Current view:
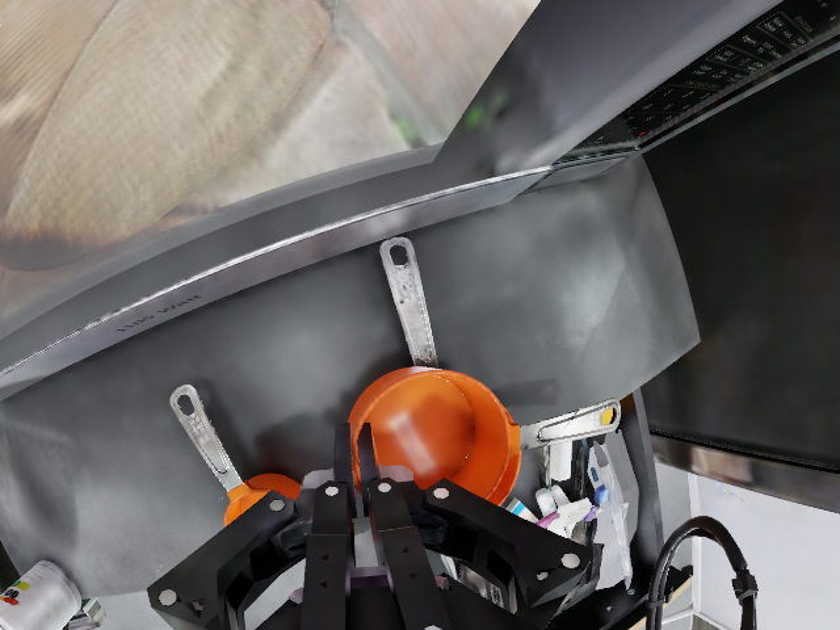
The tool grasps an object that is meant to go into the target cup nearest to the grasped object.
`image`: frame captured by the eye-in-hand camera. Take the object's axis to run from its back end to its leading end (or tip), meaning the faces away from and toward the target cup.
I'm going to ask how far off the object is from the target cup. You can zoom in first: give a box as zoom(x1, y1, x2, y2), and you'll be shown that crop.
zoom(220, 220, 590, 590)
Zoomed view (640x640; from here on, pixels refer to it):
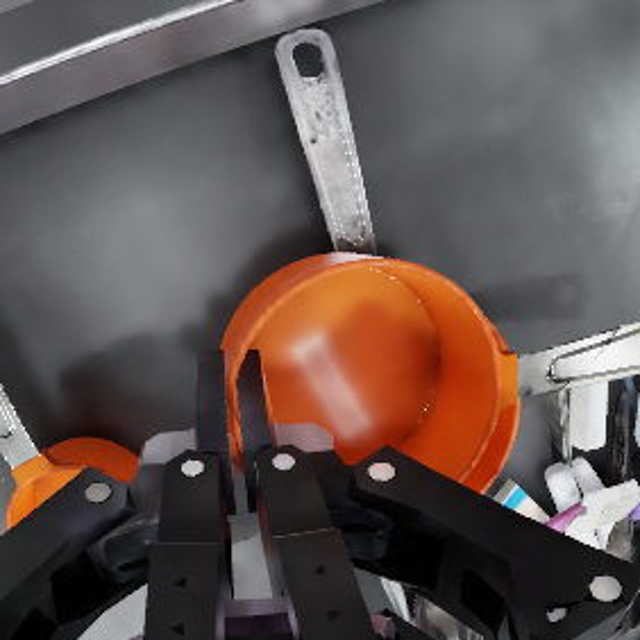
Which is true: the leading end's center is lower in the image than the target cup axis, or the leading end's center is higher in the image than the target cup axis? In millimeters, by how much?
Higher, 19.8 mm
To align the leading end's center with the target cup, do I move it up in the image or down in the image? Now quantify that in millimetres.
Down, 19.8 mm
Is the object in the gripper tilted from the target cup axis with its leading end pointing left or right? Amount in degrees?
Left, 3.1°
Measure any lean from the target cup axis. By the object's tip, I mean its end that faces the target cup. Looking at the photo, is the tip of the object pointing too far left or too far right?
It's pointing too far left.
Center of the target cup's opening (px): [396, 421]
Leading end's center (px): [336, 369]
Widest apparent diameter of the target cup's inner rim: 263 px
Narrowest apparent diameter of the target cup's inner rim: 232 px
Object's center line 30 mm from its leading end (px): [367, 399]
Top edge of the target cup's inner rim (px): [397, 291]
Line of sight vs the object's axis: 21.9°
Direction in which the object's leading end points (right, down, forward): [-0.28, 0.04, 0.96]
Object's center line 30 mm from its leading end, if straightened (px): [361, 397]
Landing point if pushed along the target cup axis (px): [332, 366]
